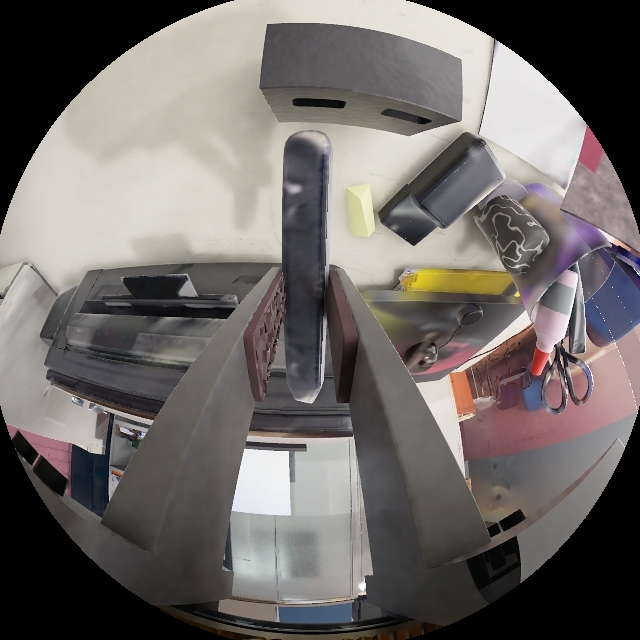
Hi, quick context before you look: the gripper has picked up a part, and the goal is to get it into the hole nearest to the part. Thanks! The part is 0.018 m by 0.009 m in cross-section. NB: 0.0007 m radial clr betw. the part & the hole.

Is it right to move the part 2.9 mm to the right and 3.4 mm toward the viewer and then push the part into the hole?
No. Swing the part's rear end 10° away from the viewer, pivoting on its leading end. Roll it 17° clockwise, as seen from its rear end. Then make that move, and slide it straight in.
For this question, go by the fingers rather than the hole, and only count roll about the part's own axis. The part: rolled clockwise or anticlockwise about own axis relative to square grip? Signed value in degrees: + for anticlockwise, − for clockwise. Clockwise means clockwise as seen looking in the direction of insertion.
+15
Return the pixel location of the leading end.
(309, 132)
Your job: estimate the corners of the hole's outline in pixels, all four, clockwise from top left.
(291, 98), (347, 101), (343, 109), (293, 106)
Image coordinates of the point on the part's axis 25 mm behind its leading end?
(307, 191)
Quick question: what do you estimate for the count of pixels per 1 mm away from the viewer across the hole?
0.8
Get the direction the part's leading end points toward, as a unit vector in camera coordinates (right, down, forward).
[0.03, -0.91, -0.42]
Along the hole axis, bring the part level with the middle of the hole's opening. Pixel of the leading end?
(311, 105)
